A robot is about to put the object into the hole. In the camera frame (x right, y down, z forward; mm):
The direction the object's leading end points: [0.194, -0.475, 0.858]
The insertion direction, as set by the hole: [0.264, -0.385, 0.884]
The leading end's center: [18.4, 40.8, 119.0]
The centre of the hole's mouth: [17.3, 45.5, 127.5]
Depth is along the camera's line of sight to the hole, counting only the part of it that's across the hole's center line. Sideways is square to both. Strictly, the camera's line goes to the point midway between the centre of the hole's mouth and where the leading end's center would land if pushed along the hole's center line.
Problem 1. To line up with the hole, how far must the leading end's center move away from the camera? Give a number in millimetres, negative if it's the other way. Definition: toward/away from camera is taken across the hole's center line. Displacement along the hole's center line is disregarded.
+7.9
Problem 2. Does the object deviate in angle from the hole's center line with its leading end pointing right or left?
Left
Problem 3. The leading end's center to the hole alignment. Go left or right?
Left
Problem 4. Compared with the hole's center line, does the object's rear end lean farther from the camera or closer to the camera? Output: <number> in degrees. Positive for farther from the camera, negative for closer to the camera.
+5
